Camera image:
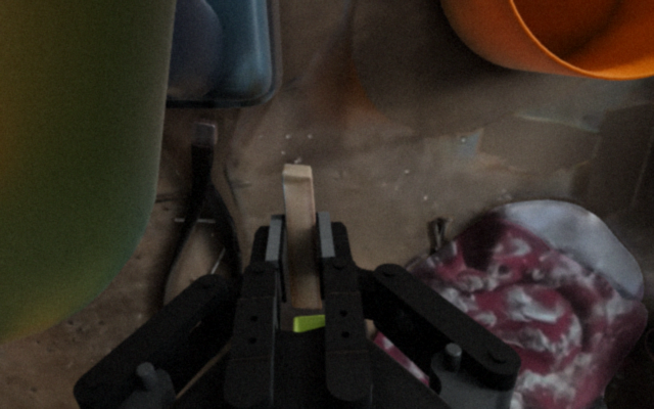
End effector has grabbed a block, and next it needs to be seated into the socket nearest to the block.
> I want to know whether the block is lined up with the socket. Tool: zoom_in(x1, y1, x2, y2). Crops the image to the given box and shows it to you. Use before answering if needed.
zoom_in(200, 100, 470, 370)
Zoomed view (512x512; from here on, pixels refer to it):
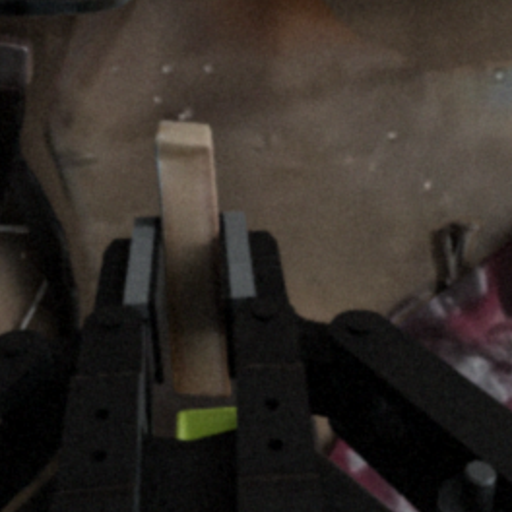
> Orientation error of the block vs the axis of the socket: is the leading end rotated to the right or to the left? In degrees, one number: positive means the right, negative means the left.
-6
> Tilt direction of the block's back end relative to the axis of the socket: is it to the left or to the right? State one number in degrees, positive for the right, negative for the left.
+6
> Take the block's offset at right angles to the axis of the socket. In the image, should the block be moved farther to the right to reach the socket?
Yes
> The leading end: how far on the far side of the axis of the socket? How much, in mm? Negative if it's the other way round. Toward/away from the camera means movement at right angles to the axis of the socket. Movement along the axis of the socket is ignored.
+1.7
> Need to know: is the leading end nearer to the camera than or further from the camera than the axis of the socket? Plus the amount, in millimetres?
1.7 mm further
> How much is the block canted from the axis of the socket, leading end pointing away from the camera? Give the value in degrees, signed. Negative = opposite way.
+1
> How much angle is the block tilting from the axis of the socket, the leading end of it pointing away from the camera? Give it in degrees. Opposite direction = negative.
+1
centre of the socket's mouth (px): (216,435)
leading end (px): (203,380)
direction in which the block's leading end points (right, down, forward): [0.04, 0.95, 0.32]
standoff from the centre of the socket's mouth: 15.7 mm
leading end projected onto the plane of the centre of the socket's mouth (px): (212,432)
